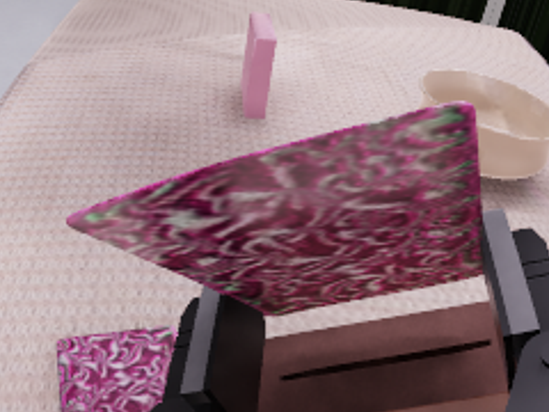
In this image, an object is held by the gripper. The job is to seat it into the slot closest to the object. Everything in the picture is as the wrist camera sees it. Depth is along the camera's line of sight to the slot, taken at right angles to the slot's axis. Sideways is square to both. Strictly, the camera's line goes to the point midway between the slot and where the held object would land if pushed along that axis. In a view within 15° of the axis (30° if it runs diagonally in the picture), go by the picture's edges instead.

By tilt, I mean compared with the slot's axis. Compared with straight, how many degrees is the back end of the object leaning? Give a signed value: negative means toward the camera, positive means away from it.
-4°
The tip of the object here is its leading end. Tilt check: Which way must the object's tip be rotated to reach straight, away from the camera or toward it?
The tip must be rotated 4° toward the camera.
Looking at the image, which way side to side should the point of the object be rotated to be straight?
Left
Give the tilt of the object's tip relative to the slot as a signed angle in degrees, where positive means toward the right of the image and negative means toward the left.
+5°
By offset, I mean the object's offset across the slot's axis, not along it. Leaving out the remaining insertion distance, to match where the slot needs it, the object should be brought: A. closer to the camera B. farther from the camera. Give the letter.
A
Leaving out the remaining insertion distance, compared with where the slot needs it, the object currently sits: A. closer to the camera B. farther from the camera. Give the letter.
B
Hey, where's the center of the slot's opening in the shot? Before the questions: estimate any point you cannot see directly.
[383, 361]
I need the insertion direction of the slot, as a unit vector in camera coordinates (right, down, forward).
[0.13, 0.27, 0.95]
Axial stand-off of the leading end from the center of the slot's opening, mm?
Hard to tell from nearly end-on: probably 0 to 15 mm. A look from the side would settle it.
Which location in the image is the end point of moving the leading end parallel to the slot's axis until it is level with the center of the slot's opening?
[381, 308]
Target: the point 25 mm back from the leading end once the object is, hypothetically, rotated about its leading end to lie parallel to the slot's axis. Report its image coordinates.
[359, 261]
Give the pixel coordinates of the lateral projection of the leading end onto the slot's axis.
[378, 352]
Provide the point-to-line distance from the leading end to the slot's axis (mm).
14.6
